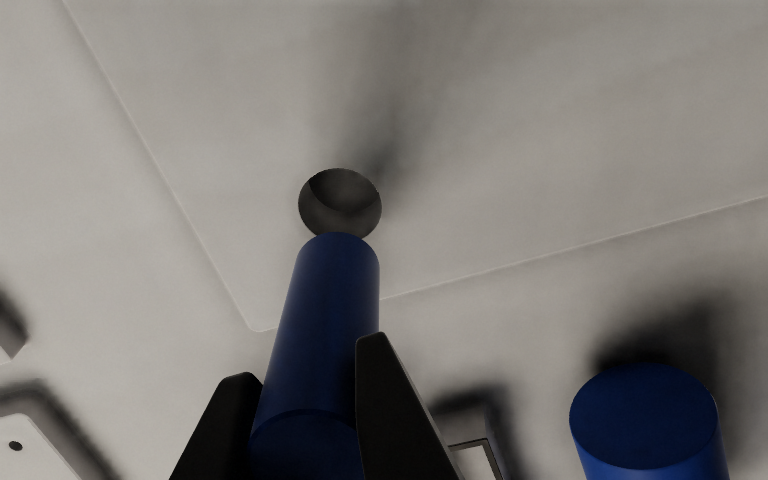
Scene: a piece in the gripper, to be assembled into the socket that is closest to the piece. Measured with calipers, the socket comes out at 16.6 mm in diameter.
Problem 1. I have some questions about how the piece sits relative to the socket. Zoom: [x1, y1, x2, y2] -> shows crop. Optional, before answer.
[110, 20, 570, 480]
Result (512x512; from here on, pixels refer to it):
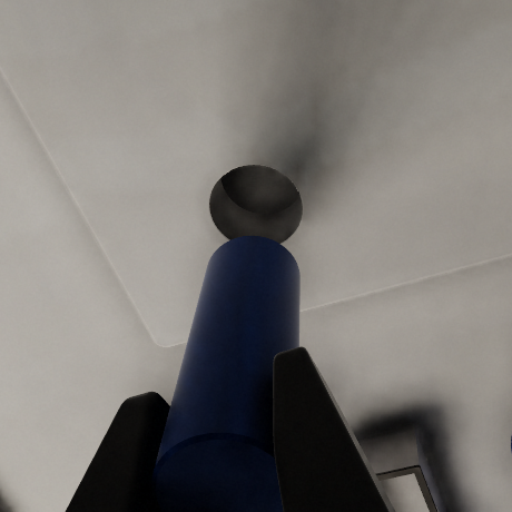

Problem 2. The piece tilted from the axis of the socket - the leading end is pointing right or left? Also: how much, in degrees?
left, 1°

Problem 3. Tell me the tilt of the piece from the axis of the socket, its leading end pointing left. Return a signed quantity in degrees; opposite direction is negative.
1

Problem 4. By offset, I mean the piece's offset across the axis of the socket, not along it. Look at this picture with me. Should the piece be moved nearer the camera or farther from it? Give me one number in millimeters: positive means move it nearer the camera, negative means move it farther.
+6.5 mm

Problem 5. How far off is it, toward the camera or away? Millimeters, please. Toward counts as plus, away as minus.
-6.5 mm

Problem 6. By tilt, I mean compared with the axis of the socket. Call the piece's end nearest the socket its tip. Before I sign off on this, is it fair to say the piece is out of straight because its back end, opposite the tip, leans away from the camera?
No

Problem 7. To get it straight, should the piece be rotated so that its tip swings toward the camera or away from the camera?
Toward the camera
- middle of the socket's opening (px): [256, 208]
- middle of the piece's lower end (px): [253, 276]
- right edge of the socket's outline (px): [301, 217]
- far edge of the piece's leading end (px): [245, 316]
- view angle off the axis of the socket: 28°
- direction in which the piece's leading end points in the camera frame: [0.00, -0.44, 0.90]
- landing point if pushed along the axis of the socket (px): [260, 240]
